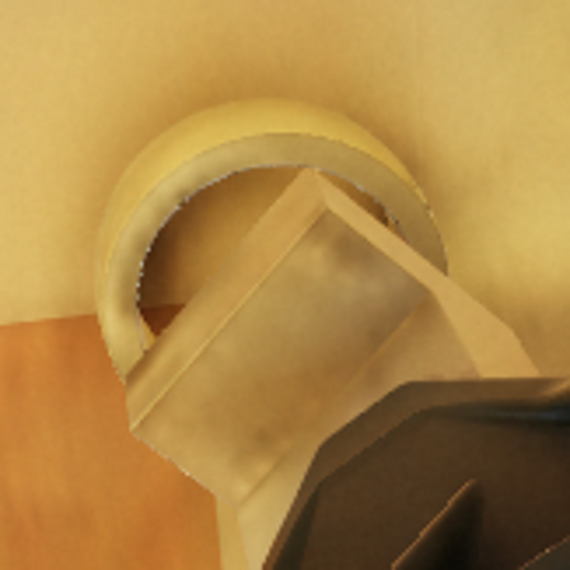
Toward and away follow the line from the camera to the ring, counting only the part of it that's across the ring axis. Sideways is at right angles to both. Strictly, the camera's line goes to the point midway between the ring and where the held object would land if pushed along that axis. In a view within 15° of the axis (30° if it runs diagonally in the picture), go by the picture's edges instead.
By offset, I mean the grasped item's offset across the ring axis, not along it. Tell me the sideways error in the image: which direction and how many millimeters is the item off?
Right, 2 mm

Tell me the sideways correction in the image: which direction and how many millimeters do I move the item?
Left, 2 mm

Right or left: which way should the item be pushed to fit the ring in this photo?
It should be pushed to the left.

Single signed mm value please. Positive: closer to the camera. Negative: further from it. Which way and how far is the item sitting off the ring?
2

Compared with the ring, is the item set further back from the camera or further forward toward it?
Further forward

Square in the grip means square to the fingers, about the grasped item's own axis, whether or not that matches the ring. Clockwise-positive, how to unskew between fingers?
+3°

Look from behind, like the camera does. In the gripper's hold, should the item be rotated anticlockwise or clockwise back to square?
It should be rotated clockwise by 3 degrees.
